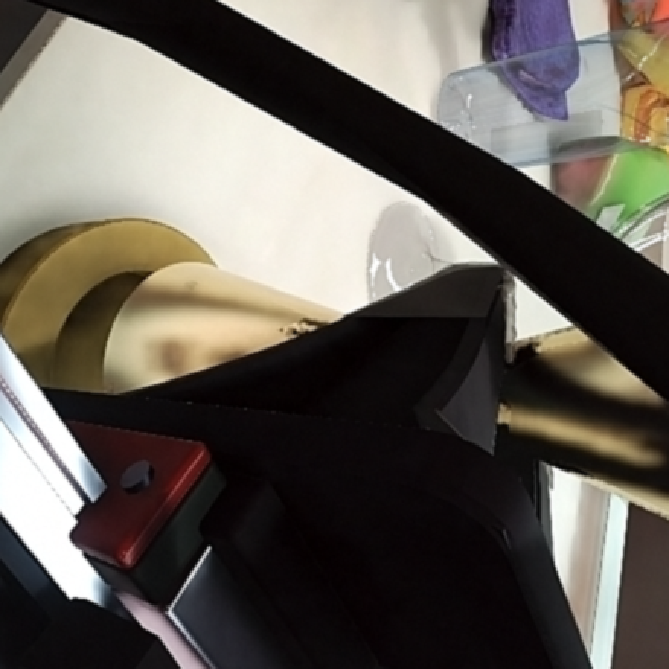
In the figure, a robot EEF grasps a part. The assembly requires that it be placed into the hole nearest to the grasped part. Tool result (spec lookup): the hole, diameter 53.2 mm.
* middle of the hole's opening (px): (139, 365)
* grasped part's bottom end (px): (194, 366)
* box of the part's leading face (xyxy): [102, 262, 266, 475]
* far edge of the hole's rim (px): (208, 376)
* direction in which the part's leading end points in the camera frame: [-0.74, 0.06, 0.67]
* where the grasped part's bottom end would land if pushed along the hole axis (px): (136, 357)
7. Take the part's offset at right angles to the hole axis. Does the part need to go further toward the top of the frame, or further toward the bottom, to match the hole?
Further toward the bottom
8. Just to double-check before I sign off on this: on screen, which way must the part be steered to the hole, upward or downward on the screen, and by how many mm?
Downward, 2.0 mm
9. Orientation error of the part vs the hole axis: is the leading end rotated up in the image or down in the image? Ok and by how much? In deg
2.5 deg down
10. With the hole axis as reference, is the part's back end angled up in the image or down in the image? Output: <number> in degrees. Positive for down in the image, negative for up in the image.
-2.5
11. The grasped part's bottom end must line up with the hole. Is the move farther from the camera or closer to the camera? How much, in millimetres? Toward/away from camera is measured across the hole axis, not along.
1.7 mm farther
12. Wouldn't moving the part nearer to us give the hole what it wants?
No
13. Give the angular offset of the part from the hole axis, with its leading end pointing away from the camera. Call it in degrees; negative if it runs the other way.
+1.3
